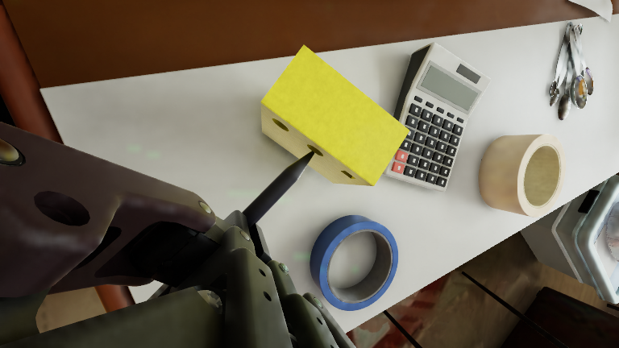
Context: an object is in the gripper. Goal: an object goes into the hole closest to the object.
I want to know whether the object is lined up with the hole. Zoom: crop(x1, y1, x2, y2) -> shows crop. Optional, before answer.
crop(270, 120, 370, 220)
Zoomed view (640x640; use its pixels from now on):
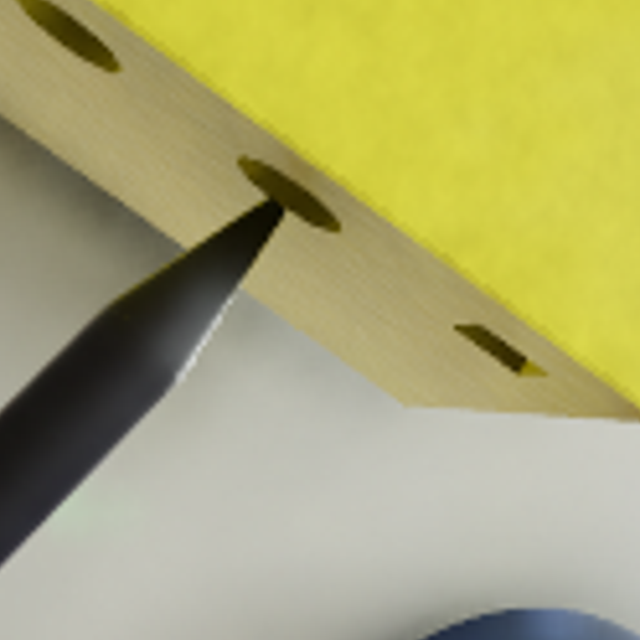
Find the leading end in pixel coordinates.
(276, 206)
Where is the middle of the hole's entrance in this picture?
(289, 195)
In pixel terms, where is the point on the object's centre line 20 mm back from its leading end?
(133, 352)
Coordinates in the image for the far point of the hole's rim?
(281, 206)
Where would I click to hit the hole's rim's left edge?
(236, 158)
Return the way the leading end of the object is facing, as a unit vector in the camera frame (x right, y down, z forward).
[0.66, -0.70, 0.27]
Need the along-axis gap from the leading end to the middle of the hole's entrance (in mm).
2
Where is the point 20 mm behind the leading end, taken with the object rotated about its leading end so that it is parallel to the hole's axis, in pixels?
(157, 377)
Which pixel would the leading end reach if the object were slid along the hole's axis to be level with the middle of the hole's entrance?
(289, 186)
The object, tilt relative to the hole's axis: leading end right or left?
Right
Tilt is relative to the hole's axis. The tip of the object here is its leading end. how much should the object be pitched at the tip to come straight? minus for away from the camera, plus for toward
+8°
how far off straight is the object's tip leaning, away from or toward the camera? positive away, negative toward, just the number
+8°
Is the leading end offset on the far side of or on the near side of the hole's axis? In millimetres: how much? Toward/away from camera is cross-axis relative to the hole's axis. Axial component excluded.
Unclear from this view: somewhere between 6 mm to the near side and 4 mm to the far side. I'd look again from closer, or from another side.
